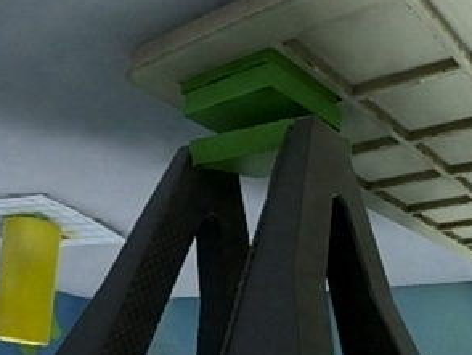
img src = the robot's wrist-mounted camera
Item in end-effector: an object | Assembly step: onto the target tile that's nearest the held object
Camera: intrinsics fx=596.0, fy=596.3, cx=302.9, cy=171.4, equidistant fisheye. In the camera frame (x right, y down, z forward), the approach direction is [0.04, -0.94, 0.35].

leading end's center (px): (272, 139)
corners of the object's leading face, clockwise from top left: (188, 140), (293, 117), (350, 139), (256, 157)
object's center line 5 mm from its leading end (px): (273, 162)
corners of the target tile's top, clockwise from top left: (179, 116), (269, 84), (343, 132), (256, 154)
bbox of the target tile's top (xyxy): [179, 84, 343, 154]
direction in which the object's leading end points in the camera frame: [-0.07, -0.98, 0.17]
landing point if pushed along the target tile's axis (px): (273, 121)
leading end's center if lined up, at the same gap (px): (260, 142)
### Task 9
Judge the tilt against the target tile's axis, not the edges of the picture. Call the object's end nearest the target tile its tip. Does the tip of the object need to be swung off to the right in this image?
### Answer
Yes.
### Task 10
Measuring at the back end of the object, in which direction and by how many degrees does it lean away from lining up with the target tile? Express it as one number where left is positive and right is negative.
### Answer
-7.4°
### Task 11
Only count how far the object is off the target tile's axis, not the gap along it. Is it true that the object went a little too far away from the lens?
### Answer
No
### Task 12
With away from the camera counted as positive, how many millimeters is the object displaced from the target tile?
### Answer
-2 mm
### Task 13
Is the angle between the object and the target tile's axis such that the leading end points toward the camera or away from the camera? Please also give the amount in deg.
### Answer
10.1 degrees toward
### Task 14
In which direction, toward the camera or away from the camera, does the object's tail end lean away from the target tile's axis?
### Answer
away
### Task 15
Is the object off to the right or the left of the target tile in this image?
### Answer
The right
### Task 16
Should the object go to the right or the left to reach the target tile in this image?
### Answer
The left
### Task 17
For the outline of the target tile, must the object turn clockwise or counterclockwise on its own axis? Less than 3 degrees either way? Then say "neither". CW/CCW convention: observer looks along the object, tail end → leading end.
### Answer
counterclockwise
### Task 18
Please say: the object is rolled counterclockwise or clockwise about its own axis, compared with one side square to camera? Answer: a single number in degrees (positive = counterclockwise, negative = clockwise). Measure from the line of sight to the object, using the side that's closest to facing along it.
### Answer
+31.6
